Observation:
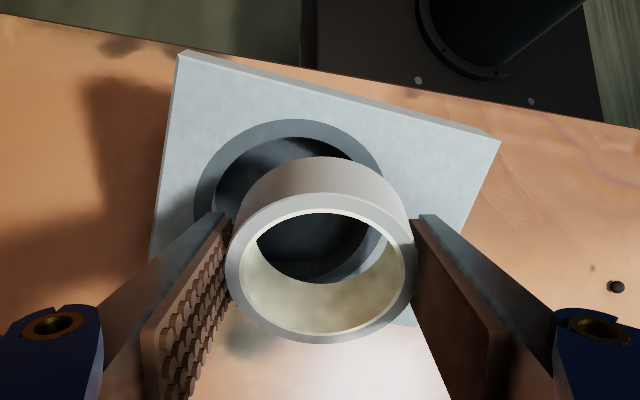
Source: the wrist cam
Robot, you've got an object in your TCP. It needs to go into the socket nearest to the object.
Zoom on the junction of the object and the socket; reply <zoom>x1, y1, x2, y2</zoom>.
<zoom>180, 80, 500, 400</zoom>
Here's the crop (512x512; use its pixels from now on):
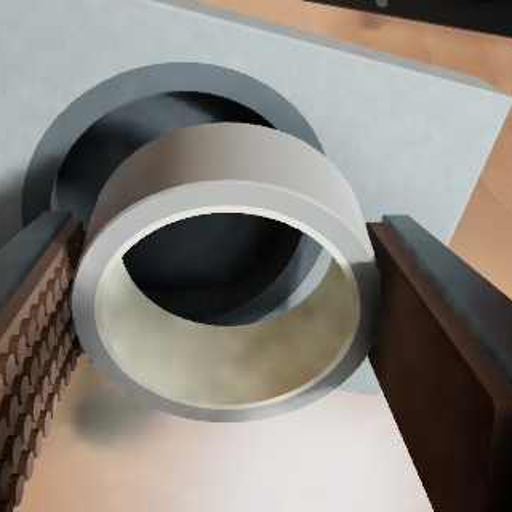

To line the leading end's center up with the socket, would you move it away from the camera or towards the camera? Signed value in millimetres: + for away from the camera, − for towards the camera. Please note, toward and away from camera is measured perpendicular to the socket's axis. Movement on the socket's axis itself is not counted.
-1.8

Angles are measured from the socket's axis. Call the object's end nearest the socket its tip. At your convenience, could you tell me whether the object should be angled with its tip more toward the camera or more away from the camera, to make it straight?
Away

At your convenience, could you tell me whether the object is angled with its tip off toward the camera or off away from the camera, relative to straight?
Toward

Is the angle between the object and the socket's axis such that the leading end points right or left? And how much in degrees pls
right, 8 degrees

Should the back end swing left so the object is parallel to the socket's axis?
no
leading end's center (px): (226, 244)
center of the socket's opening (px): (181, 215)
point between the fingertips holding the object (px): (226, 274)
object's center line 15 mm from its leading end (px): (227, 302)
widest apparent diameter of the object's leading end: 271 px
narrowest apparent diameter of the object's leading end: 222 px
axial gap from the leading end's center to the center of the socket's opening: 11.0 mm
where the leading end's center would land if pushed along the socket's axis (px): (218, 216)
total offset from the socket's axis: 6.8 mm
